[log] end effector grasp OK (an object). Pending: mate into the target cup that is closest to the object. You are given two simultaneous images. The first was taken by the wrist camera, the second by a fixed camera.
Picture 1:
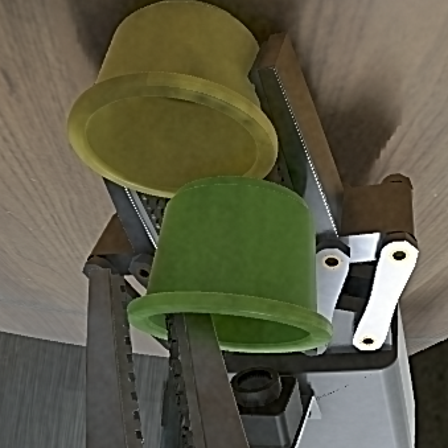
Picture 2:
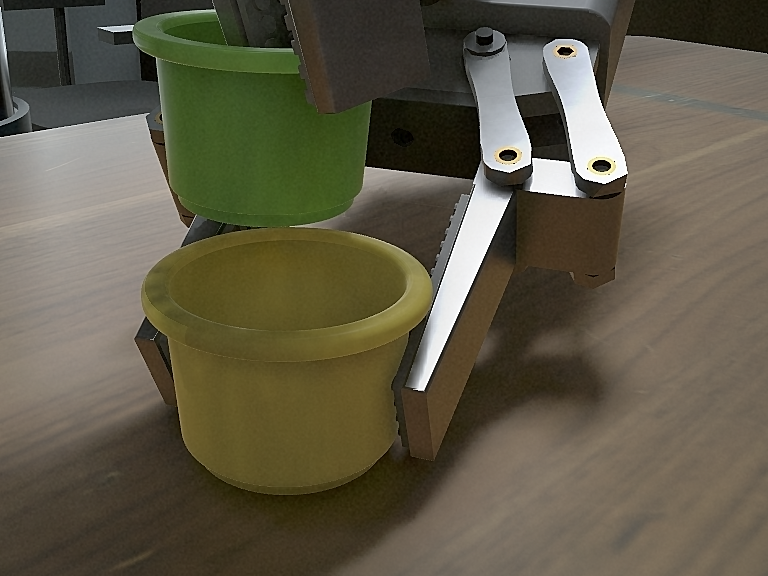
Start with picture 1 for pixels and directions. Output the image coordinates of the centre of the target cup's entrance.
x=170, y=151

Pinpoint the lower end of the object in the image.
x=240, y=208

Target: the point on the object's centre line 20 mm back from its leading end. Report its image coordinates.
x=233, y=279

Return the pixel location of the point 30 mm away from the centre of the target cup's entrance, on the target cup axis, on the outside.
x=153, y=262

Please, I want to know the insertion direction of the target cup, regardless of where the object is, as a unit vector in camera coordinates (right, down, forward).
[0.06, -0.85, 0.52]

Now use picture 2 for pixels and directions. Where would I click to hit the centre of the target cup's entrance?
x=288, y=276

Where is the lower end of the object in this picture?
x=267, y=196

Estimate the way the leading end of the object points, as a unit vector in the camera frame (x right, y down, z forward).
[-0.06, 0.91, 0.42]

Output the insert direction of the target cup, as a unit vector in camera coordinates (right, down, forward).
[-0.03, 0.91, 0.40]

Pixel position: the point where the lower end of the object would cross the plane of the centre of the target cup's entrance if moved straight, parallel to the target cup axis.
x=267, y=234

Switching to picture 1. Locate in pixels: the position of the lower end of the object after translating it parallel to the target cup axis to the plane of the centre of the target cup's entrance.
x=242, y=180

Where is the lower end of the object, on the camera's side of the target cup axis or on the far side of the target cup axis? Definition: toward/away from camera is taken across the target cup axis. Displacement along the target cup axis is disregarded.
Far side

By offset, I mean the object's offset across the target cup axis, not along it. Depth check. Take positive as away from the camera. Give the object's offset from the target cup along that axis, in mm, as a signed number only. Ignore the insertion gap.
+11.0

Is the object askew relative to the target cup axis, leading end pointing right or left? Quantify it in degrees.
1° right

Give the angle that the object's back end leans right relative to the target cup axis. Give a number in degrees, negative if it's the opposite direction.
-1

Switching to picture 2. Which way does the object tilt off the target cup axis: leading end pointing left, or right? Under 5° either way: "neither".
neither

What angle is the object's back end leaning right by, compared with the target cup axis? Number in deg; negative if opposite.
1
